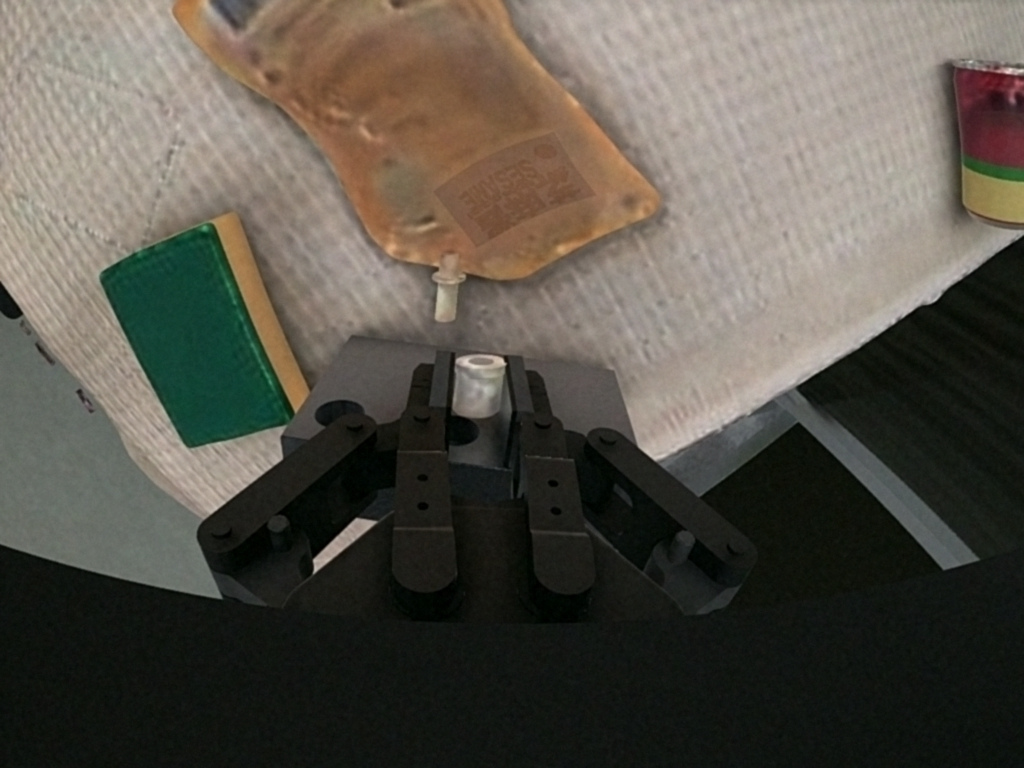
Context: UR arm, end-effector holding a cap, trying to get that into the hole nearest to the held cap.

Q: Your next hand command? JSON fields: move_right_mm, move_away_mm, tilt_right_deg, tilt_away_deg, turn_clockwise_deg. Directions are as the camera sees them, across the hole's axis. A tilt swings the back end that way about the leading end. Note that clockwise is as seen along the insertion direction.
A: {"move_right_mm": -6.7, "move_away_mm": -3.4, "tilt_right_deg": 0, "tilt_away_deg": -12, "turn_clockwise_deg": 0}
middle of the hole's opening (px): (453, 429)
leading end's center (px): (474, 411)
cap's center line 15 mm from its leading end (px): (479, 370)
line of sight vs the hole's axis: 56 degrees
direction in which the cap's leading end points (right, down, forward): [-0.13, 0.95, 0.29]
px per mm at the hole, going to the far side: 1.6
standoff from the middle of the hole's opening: 6 mm
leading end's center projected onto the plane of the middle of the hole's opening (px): (472, 426)
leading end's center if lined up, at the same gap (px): (454, 414)
